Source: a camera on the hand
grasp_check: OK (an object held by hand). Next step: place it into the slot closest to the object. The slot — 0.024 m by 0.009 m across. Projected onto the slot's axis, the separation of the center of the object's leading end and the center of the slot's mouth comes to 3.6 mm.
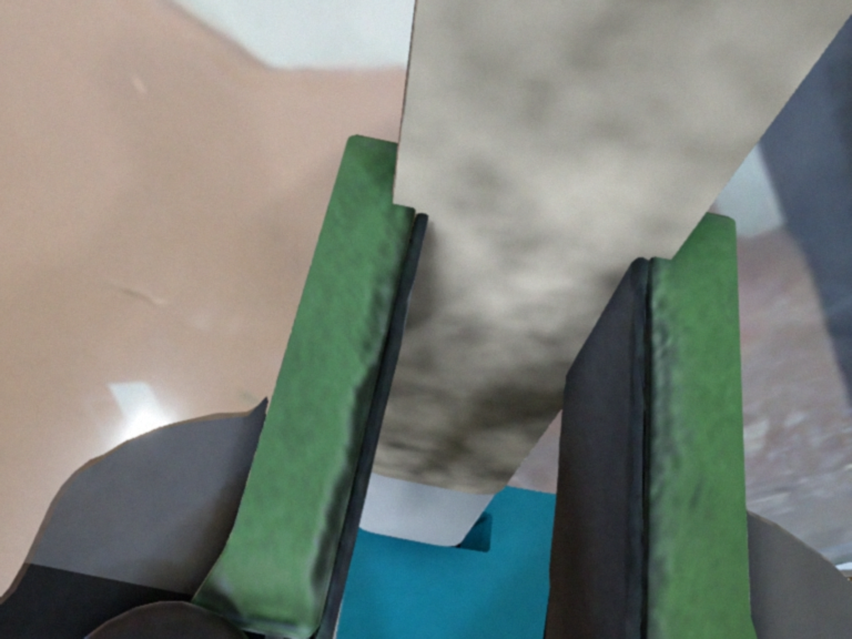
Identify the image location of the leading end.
(409, 521)

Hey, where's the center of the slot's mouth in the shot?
(440, 524)

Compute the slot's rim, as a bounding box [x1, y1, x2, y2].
[386, 495, 493, 553]

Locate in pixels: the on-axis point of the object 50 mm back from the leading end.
(440, 441)

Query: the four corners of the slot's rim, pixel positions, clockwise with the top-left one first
(392, 495), (493, 513), (489, 553), (386, 536)

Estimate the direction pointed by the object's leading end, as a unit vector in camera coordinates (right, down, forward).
[-0.12, 0.51, 0.85]

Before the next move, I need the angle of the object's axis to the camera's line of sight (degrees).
15°

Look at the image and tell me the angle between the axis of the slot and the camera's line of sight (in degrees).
14°

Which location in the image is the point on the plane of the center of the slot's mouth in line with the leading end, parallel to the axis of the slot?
(406, 524)

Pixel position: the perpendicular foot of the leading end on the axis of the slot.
(443, 522)

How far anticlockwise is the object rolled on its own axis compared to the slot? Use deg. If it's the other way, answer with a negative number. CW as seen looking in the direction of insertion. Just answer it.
-2

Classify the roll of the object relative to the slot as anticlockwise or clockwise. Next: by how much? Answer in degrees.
Clockwise, 2°

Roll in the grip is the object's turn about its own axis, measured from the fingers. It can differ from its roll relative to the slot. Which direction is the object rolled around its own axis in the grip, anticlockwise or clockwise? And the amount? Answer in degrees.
0°

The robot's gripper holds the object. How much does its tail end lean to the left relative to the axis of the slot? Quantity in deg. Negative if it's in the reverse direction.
3

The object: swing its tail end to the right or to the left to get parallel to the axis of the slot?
Right

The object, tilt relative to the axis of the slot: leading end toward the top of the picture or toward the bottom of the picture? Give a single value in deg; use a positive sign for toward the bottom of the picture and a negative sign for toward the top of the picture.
6

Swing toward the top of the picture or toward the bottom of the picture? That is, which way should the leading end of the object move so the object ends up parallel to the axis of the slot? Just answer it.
Up
